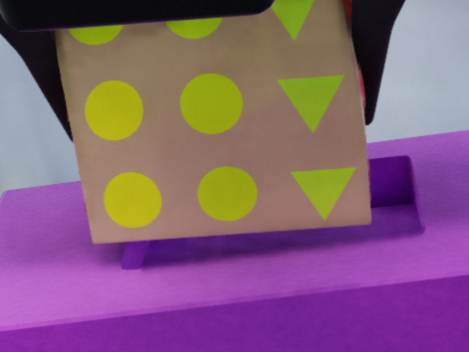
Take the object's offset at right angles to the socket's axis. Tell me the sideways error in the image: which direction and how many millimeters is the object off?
Left, 8.2 mm

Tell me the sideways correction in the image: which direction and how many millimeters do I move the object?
Right, 8.2 mm

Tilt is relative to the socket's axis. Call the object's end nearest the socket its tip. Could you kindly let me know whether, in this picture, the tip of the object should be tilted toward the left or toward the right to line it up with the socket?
The tip should be tilted toward the right.

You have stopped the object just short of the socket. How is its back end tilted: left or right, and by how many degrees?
Right, 3°

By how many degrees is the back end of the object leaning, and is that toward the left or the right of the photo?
3°, toward the right.
